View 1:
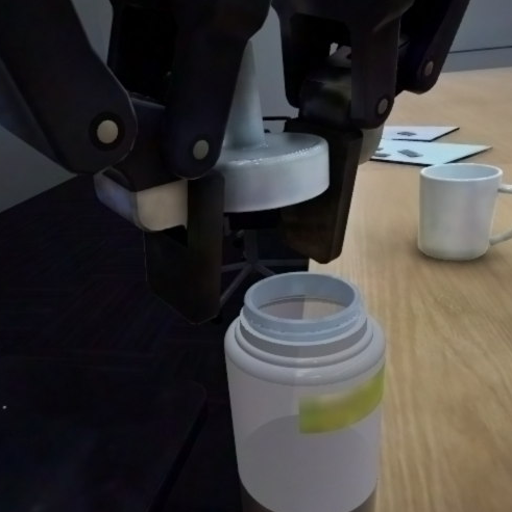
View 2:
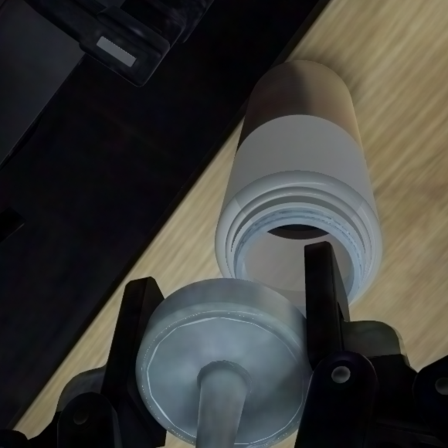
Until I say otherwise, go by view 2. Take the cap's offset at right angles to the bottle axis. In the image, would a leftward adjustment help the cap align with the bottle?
No
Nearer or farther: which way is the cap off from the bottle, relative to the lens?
Farther
